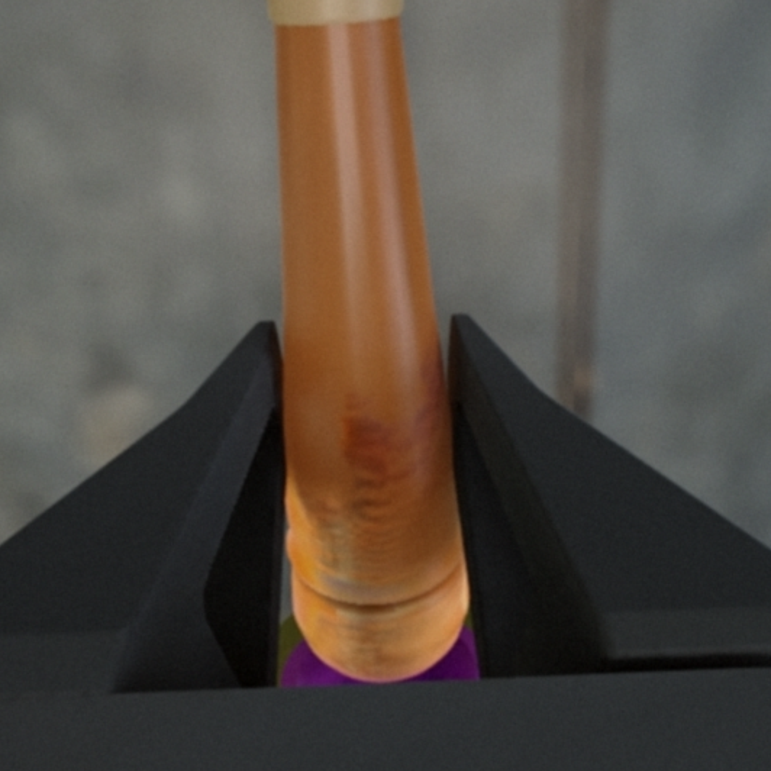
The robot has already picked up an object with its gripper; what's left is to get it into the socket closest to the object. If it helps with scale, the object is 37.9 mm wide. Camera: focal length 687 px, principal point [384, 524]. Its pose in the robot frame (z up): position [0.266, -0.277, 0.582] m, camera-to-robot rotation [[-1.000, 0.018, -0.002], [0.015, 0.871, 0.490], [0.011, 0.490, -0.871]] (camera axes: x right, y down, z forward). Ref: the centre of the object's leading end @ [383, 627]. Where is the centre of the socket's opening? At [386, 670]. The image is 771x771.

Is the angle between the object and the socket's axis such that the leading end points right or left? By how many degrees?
left, 0.5 degrees
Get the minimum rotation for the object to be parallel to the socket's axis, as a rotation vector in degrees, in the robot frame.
[11, 1, 1]
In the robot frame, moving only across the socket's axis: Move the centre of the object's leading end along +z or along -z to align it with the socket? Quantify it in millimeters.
+z, 5 mm
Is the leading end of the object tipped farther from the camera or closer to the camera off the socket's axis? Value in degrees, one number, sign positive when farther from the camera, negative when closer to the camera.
11.2
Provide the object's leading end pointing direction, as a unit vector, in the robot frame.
[-0.04, 0.98, -0.19]
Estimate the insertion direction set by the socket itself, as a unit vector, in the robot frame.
[-0.06, 1.00, 0.00]
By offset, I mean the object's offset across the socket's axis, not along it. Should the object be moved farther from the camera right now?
No
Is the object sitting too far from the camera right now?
Yes
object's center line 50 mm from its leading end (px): [369, 444]
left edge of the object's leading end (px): [312, 633]
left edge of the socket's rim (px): [297, 678]
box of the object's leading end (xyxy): [312, 577, 453, 685]
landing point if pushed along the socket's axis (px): [385, 656]
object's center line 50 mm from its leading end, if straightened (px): [364, 421]
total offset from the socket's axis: 5 mm
